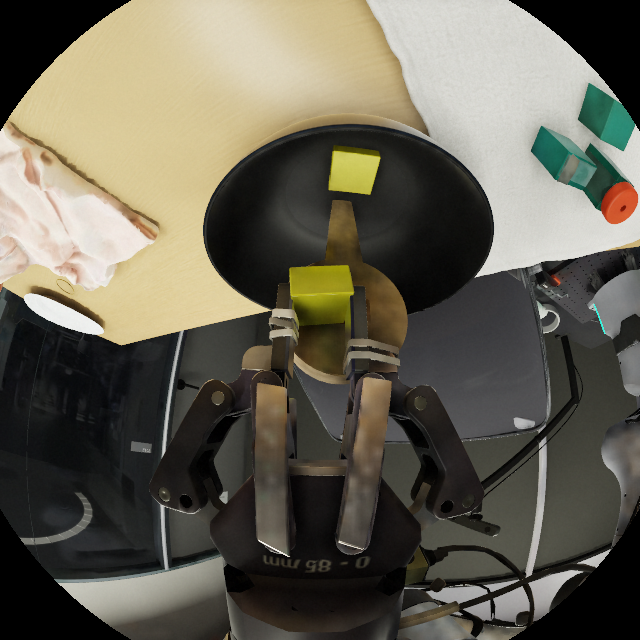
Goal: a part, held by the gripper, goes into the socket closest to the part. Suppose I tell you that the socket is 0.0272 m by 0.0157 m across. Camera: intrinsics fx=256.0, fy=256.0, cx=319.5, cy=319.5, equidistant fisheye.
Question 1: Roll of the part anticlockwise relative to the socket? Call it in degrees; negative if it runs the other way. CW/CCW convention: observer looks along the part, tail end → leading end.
7
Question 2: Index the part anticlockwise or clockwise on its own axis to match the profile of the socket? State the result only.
clockwise
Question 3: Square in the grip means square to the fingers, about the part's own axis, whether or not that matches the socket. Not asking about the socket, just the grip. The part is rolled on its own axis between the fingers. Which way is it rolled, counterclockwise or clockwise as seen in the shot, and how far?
Counterclockwise, 7°
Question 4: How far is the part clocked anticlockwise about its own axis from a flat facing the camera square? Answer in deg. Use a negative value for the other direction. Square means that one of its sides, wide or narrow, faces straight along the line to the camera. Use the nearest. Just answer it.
12
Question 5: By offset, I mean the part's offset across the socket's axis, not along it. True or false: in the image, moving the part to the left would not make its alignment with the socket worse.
False
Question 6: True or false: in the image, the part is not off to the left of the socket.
False
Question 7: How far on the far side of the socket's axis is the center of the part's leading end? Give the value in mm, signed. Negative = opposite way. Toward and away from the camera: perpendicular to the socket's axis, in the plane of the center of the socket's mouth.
-6.1
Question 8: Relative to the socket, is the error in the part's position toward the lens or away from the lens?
Toward the lens
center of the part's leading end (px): (317, 312)
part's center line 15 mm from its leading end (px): (319, 297)
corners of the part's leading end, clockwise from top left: (290, 301), (340, 298), (344, 323), (292, 326)
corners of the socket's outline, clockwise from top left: (320, 296), (369, 299), (371, 325), (320, 322)
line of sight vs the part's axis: 28°
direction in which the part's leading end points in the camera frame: [-0.07, 0.44, 0.90]
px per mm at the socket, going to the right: 1.9
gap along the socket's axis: 2.0 mm
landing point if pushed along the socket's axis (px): (316, 313)
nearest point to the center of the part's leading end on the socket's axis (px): (346, 309)
